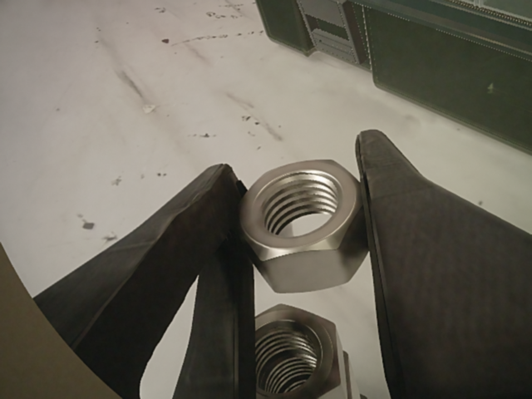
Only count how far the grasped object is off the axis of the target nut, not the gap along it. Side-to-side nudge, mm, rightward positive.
-14 mm

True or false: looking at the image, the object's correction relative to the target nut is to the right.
False

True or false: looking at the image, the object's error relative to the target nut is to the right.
True

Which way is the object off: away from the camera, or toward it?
away

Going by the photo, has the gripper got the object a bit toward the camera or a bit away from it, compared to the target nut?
A bit away from the camera, 10 mm.

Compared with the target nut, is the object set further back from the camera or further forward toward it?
Further back

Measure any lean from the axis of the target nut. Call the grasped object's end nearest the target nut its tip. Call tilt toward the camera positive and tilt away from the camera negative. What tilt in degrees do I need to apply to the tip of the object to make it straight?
-4°

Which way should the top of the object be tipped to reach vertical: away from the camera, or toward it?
toward

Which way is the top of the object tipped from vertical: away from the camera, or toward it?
away
